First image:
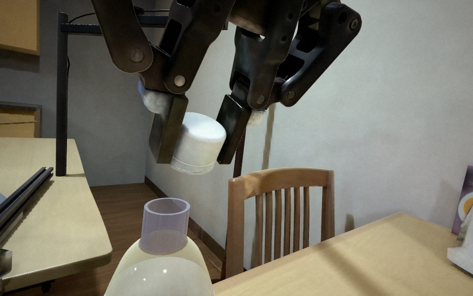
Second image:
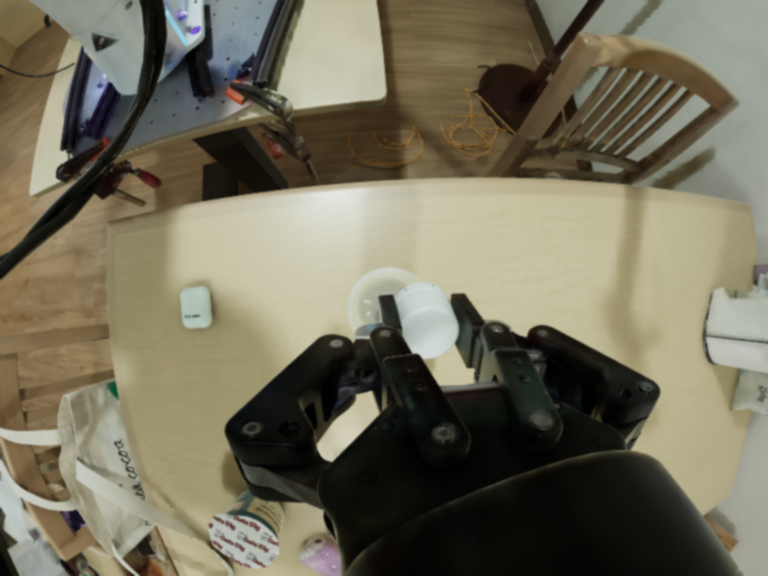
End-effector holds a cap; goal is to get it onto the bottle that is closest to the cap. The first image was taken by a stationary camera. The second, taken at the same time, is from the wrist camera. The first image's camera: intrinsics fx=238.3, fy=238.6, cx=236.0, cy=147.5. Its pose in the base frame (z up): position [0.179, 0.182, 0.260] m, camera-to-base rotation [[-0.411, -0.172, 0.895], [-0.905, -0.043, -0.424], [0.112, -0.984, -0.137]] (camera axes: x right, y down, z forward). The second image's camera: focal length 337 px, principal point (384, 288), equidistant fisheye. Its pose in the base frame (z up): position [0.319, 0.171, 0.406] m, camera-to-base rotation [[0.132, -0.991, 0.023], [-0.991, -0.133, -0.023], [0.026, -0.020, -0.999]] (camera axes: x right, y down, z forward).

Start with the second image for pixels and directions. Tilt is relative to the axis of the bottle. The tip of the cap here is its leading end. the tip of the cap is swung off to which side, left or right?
left

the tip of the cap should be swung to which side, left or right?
right

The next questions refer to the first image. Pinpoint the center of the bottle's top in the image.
(167, 205)

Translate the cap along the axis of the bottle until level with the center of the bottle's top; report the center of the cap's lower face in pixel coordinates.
(184, 200)

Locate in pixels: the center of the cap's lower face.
(188, 158)

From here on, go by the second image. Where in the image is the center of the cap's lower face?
(419, 309)

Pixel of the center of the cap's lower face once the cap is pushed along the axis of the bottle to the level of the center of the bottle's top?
(413, 307)

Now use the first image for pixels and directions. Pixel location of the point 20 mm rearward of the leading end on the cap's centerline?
(198, 129)

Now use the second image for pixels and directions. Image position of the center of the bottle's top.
(394, 314)

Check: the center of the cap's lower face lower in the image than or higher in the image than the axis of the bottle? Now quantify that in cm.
higher, 0.41 cm

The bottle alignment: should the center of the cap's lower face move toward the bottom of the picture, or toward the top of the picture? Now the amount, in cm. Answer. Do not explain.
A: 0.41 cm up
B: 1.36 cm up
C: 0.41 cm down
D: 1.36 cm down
C

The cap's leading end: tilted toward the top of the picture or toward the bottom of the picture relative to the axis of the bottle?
up

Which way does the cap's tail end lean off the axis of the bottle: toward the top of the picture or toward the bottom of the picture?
down

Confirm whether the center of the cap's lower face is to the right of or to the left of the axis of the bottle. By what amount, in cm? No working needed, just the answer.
right, 1.14 cm

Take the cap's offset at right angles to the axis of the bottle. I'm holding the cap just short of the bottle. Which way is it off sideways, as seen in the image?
Right.

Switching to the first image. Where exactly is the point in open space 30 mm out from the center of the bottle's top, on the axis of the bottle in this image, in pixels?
(171, 153)

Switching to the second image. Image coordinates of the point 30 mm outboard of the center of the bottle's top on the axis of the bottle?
(398, 317)

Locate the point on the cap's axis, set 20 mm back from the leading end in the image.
(426, 329)

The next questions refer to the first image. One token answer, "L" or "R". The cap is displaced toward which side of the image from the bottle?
R
